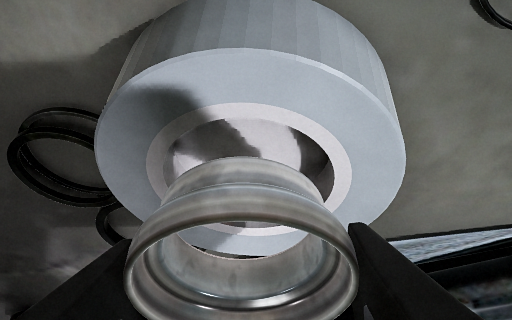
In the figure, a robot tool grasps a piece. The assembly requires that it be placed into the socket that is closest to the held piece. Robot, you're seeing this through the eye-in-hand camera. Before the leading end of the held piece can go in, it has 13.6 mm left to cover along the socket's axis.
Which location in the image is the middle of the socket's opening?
(248, 181)

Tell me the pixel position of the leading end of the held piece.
(242, 215)

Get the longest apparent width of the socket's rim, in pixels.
172

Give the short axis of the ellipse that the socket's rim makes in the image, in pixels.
109

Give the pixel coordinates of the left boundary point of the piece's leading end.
(160, 212)

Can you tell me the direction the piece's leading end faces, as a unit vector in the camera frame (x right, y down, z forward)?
[-0.02, -0.67, 0.74]

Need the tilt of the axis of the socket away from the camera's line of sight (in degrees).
51

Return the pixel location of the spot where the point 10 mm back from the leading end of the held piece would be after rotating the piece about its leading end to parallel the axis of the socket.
(238, 258)

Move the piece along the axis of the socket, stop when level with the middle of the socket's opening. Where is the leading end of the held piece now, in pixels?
(247, 166)

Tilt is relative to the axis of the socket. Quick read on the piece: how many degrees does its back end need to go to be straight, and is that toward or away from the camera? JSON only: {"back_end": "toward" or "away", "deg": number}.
{"back_end": "away", "deg": 6}

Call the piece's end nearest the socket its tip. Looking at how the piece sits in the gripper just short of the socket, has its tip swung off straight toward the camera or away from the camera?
Its tip has swung 6° away from the camera.

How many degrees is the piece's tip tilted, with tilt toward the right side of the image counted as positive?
-4°

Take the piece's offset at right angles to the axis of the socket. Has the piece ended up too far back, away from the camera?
No

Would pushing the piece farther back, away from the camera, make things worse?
No

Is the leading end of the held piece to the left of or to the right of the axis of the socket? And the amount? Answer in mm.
0.5 mm left
